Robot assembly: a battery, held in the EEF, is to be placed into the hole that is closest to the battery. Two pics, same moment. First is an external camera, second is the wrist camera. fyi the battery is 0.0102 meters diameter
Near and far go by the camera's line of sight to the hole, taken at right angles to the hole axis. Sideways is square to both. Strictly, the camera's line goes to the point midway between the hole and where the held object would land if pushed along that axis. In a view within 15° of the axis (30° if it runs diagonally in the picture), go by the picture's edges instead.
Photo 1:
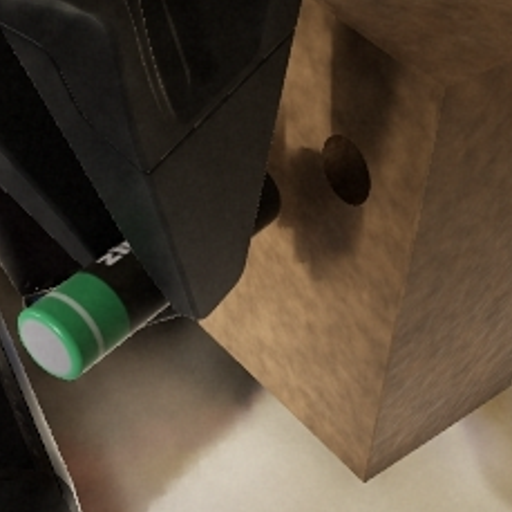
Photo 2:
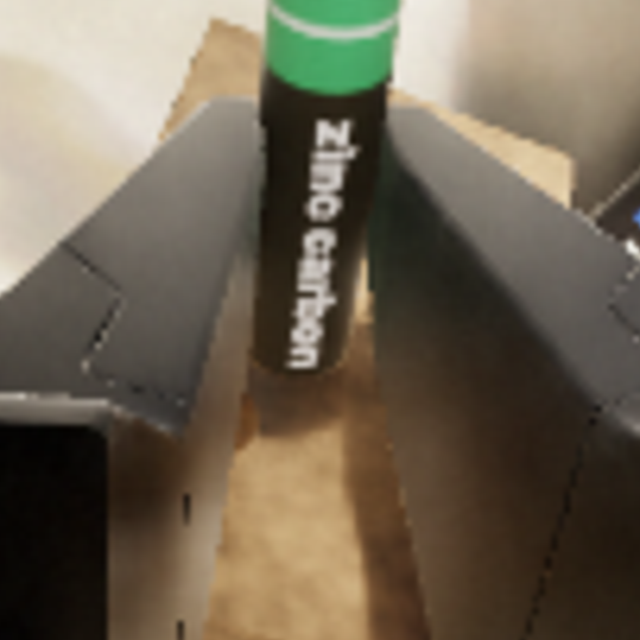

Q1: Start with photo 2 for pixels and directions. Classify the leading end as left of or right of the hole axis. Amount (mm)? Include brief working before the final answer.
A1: Leading end at (293, 348), hole at (204, 411)
Gap along the axis ≈ 13.0 mm
Pushed straight in, it lands at (250, 423)
Its miss has a component of 45.6 px right
Scale that way ≈ 9.94 px/mm
Offset = 45.6 / 9.94 = 4.6 mm
Answer: 4.6 mm right
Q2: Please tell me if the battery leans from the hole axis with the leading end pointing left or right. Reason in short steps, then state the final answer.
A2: Leading end at (293, 348)
30 mm back along its center line: (323, 99)
If it were straight, that would be at (419, 120)
The difference has a component of 94.5 px left
At about 12.66 px/mm, that's 94.5 / 12.66 = 7.5 mm
Its back end leans asin(7.5 / 30) = 14° that way, so its leading end points right
Answer: Right
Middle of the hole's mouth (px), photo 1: (345, 170)
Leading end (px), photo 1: (259, 187)
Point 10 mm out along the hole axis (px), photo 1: (295, 193)
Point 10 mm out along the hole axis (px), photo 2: (235, 353)
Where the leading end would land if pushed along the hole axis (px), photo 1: (325, 158)
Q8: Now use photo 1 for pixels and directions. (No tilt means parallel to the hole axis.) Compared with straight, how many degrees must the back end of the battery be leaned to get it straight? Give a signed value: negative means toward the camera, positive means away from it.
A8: +11°
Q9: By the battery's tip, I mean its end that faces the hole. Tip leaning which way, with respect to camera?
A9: Away from the camera.
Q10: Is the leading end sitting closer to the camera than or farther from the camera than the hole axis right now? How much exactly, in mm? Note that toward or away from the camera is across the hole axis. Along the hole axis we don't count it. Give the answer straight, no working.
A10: 3.8 mm farther
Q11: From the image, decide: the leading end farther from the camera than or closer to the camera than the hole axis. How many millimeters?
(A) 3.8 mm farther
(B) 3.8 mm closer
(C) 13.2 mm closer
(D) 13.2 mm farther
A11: A
